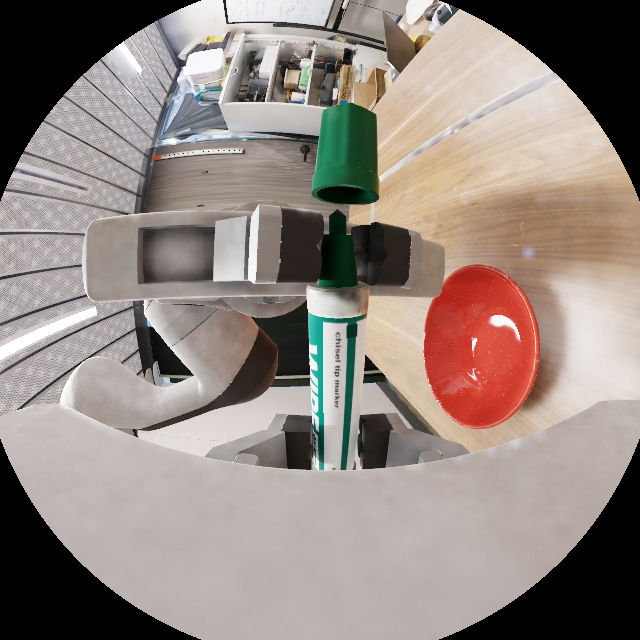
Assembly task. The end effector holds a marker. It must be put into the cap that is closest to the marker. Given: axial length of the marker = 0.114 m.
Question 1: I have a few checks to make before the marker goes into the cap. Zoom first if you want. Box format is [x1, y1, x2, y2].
[230, 150, 390, 310]
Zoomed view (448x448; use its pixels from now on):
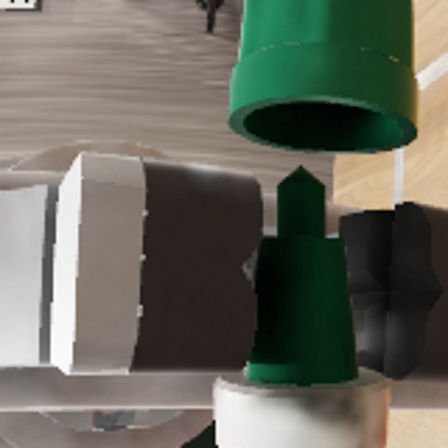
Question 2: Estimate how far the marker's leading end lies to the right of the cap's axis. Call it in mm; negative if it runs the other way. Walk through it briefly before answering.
Leading end at [300, 164], cap at [323, 128]
Gap along the axis ≈ 3.8 mm
Pushed straight in, it lands at [302, 127]
Its miss has a component of 20.2 px to the left
Scale that way ≈ 10.78 px/mm
Offset = 20.2 / 10.78 = 1.9 mm
=> -1.9
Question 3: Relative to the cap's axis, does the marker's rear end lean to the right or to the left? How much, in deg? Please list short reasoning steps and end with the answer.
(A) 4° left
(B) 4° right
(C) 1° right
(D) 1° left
Leading end at [300, 164]
20 mm back along its center line: [302, 374]
If it were straight, that would be at [287, 376]
The difference has a component of 14.5 px to the right
At about 10.66 px/mm, that's 14.5 / 10.66 = 1.4 mm
Its rear end leans asin(1.4 / 20) = 4° that way, so its leading end points to the left
=> B
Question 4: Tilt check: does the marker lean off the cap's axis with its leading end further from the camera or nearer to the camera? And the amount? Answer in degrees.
7° nearer
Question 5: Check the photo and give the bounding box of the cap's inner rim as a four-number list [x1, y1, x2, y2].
[243, 101, 403, 151]
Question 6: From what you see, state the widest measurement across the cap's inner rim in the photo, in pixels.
160
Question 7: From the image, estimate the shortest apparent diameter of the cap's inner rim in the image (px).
49
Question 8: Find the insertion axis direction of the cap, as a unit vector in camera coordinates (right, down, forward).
[0.06, -0.98, -0.21]
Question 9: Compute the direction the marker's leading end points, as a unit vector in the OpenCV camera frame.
[-0.02, -0.95, -0.32]
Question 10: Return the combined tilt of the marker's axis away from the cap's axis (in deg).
8
